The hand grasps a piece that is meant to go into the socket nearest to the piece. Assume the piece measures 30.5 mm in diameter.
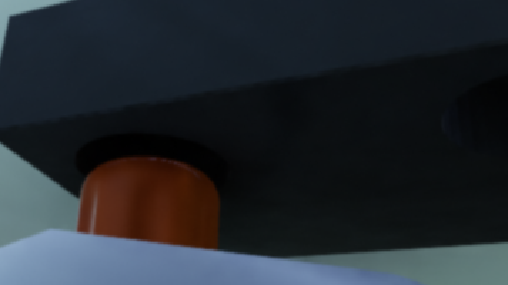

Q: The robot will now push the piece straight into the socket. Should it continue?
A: Yes. It's lined up and straight, so guide it straight in.
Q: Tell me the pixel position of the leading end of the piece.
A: (151, 178)
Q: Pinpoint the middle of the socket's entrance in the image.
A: (152, 168)
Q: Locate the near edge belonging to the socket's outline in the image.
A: (155, 133)
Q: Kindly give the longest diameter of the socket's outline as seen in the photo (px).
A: 156 px
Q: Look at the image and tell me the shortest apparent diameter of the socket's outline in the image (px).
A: 64 px
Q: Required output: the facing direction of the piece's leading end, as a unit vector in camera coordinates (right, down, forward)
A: [0.09, -0.87, 0.49]
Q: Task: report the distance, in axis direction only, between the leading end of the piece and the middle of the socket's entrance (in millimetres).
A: 2 mm
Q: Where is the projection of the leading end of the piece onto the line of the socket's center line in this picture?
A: (151, 177)
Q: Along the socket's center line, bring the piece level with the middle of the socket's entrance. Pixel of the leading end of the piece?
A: (152, 169)
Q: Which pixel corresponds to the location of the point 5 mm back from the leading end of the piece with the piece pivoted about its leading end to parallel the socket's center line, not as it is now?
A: (149, 199)
